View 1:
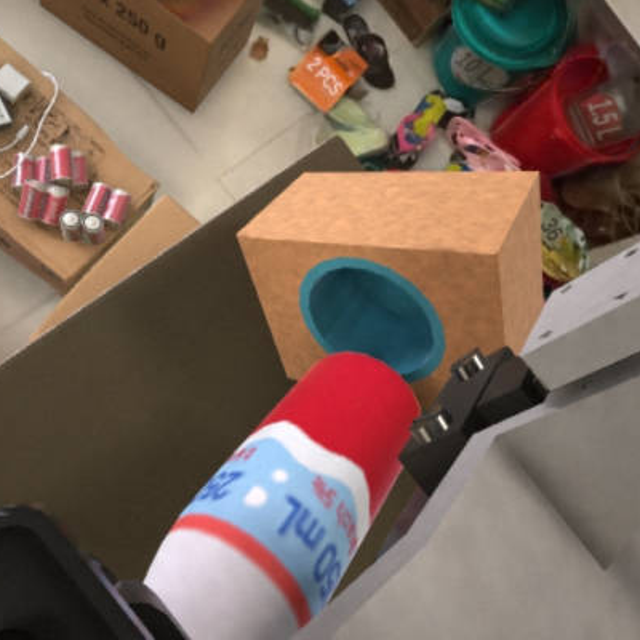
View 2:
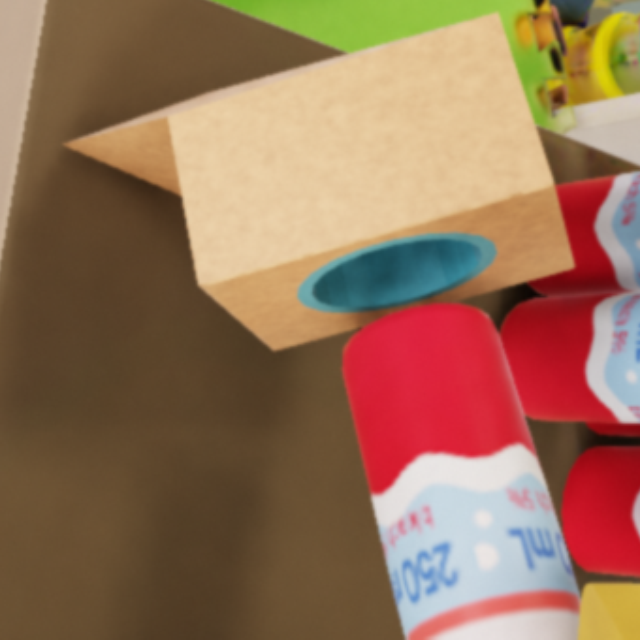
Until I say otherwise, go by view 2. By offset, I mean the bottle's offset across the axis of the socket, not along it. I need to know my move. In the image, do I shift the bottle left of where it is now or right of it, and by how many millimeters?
Left of it, 1 mm
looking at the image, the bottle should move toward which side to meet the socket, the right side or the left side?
the left side
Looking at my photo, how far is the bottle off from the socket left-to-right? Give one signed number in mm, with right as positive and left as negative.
+1 mm
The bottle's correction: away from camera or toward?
Toward the camera.
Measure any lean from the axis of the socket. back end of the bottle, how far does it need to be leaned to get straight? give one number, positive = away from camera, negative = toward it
+9°
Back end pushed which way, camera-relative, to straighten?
Away from the camera.
